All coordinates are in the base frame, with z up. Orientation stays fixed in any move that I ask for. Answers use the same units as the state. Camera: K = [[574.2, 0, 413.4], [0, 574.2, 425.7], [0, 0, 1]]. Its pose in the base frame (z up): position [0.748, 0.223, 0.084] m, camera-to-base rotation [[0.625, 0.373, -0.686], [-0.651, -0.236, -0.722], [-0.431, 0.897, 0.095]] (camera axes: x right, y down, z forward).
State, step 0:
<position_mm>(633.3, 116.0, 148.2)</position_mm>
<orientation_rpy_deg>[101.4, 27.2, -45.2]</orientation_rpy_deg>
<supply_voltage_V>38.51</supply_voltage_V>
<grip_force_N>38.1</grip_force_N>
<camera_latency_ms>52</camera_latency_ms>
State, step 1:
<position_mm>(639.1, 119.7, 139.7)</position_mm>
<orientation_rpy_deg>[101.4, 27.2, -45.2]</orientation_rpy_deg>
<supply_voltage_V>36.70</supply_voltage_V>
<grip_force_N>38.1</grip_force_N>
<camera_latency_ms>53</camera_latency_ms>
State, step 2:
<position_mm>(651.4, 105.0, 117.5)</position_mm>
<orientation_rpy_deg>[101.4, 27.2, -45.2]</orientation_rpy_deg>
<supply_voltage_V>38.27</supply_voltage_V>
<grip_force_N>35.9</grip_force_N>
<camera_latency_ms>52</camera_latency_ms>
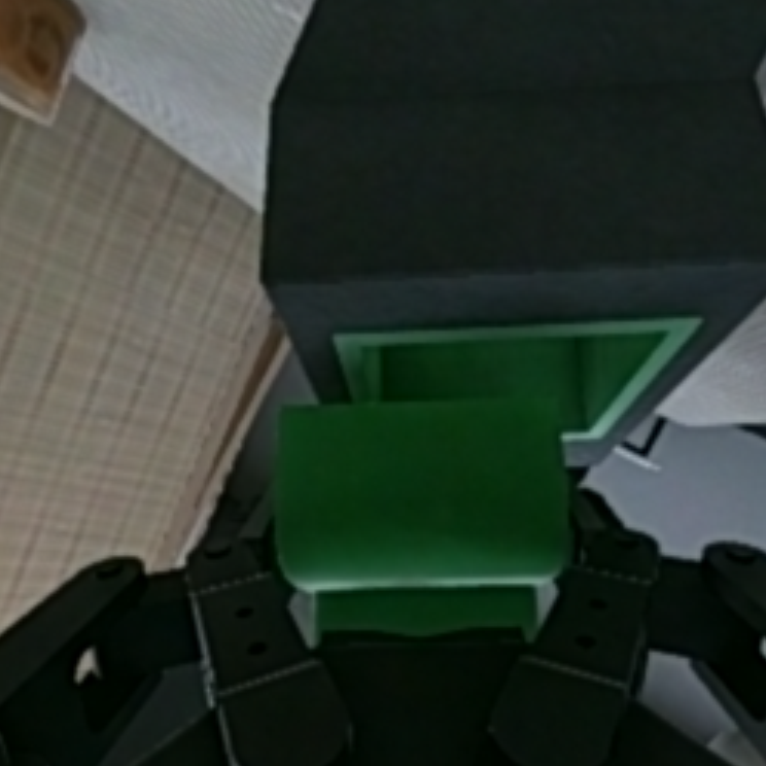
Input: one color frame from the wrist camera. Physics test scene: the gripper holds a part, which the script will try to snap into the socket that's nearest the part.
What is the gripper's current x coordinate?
651.4
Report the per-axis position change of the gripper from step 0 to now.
(18.1, -11.0, -30.7)
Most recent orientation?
[101.4, 27.2, -45.2]
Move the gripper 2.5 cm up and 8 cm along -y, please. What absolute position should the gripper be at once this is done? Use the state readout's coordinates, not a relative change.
(651.4, 25.0, 142.5)
